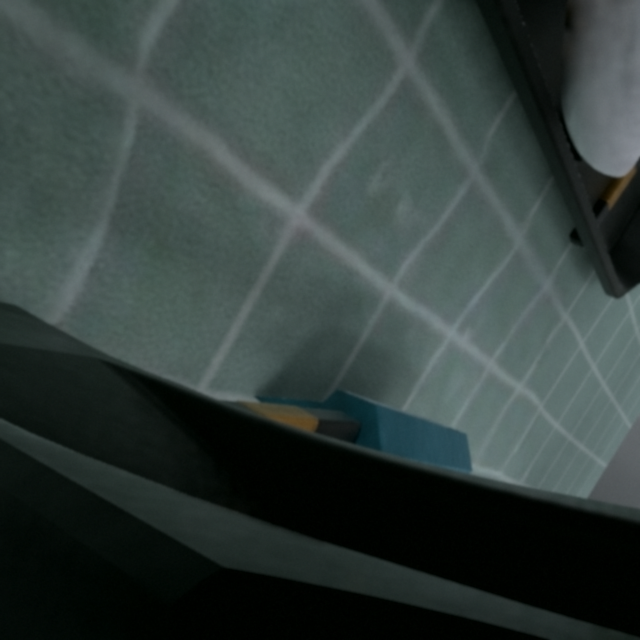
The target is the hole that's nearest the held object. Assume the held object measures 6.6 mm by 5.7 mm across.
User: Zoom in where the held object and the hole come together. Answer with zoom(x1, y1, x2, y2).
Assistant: zoom(310, 380, 410, 480)
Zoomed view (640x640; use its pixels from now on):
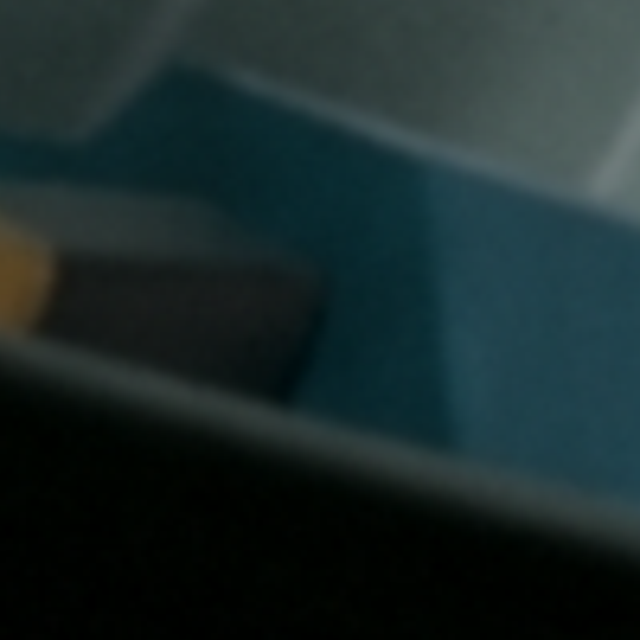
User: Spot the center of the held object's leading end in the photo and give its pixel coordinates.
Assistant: (226, 328)
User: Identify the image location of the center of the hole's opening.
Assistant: (200, 355)
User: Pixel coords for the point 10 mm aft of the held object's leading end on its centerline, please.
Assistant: (72, 321)
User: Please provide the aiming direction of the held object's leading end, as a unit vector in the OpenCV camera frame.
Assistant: [0.48, 0.16, 0.86]
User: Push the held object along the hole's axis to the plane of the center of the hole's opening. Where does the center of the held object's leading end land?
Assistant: (275, 339)
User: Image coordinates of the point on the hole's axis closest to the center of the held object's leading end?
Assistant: (150, 344)
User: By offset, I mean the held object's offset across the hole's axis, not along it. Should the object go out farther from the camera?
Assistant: Yes
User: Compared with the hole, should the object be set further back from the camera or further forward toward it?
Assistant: Further back
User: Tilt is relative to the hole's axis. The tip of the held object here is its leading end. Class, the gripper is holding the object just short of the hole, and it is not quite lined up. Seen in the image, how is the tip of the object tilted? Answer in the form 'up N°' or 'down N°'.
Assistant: up 5°
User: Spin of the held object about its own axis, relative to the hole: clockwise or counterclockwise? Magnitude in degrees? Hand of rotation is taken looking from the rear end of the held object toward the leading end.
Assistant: clockwise, 6°
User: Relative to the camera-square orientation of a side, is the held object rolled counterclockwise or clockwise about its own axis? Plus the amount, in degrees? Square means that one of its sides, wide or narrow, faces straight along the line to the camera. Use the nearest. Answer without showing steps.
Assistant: clockwise, 25°
